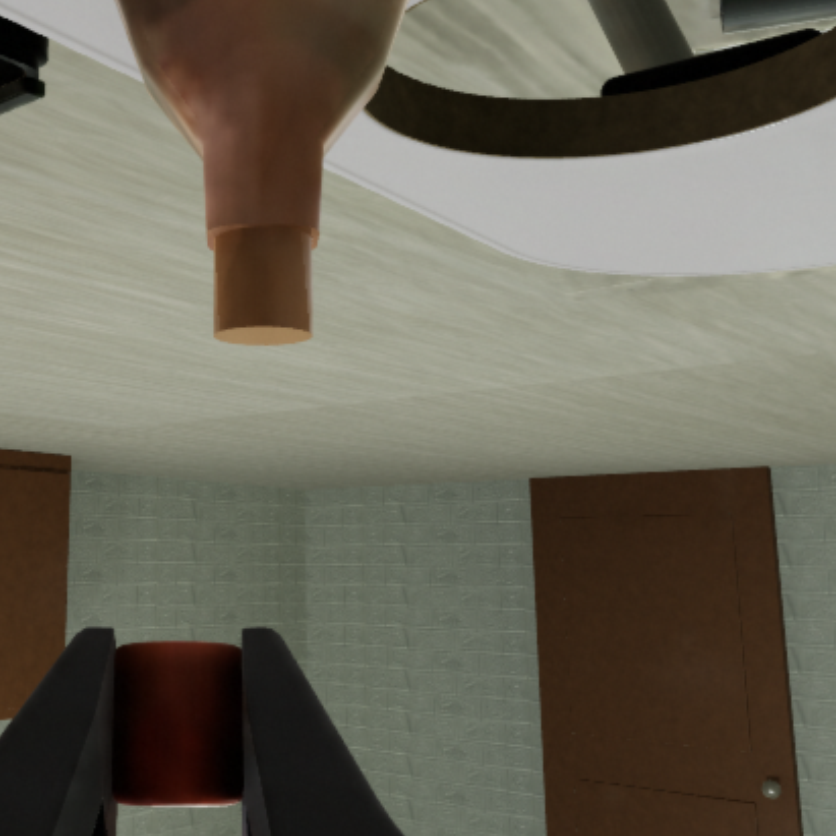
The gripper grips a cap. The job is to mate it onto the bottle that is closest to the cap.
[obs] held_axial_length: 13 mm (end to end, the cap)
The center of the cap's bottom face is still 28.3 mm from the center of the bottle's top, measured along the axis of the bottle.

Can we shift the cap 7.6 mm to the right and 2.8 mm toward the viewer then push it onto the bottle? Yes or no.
No. Swing the cap's rear end 9 deg away from the viewer, pivoting on its leading end. Then make that move, and guide it straight on.
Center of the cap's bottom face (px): x=178, y=646
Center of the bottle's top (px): x=263, y=336
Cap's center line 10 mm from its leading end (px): x=178, y=763
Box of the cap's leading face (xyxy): [109, 639, 247, 652]
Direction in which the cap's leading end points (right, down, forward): [0.00, -0.94, 0.35]
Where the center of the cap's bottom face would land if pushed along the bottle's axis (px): x=182, y=341
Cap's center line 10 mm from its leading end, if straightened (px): x=177, y=761
